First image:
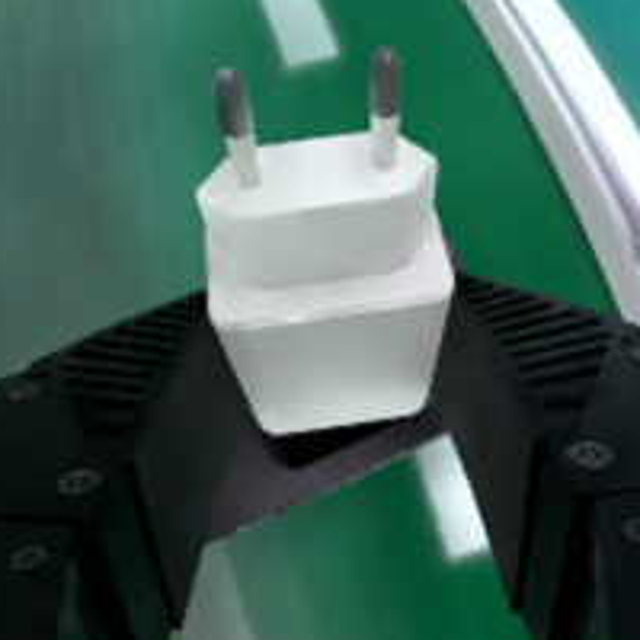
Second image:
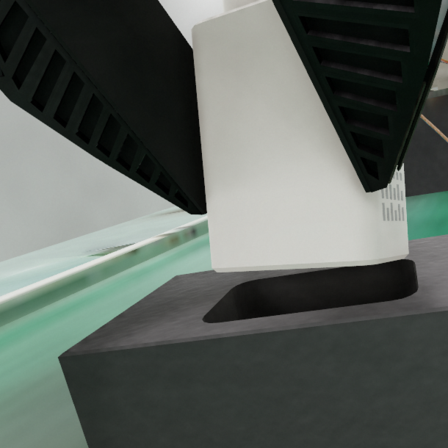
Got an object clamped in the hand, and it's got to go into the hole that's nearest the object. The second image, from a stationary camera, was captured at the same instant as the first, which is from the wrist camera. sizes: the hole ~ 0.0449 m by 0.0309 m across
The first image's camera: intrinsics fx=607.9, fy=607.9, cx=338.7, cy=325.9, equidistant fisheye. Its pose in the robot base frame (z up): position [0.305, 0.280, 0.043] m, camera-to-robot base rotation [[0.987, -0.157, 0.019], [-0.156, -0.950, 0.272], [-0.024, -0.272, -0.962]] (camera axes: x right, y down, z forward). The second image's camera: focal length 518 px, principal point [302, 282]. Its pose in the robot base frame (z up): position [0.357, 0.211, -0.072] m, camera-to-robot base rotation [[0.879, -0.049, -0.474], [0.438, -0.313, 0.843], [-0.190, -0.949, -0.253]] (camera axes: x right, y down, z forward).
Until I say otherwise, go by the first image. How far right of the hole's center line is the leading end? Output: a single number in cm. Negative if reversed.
0.02

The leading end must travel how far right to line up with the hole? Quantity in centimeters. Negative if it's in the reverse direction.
-0.02

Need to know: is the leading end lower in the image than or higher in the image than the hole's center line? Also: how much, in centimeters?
Higher, 0.02 cm

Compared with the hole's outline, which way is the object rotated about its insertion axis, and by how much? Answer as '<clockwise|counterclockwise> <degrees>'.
clockwise 16.7

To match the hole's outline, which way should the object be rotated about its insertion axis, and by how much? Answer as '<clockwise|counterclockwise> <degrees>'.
counterclockwise 16.7

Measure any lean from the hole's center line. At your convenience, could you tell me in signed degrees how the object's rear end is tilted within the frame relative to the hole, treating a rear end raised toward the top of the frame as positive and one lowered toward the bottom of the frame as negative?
+12.5°

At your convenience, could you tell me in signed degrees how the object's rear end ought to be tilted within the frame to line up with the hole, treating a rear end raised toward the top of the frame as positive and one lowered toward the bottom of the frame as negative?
-12.5°

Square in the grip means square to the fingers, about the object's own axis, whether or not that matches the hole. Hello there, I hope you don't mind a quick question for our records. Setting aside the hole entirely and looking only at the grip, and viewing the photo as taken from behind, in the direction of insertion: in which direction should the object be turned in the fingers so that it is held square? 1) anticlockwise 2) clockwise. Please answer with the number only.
2

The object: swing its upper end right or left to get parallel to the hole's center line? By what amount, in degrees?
Right, 0.8°
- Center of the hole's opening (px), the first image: [337, 381]
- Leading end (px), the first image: [337, 377]
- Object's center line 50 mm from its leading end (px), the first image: [325, 254]
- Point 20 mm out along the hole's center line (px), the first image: [334, 364]
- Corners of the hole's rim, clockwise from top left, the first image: [229, 364], [391, 289], [447, 397], [280, 478]
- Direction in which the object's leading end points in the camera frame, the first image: [0.04, 0.47, 0.88]
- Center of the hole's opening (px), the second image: [313, 288]
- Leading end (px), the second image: [310, 266]
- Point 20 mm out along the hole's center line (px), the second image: [296, 198]
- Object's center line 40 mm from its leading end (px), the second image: [296, 78]
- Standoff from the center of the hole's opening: 0.51 cm
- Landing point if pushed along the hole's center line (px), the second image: [314, 288]
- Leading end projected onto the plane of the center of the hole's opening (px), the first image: [338, 380]
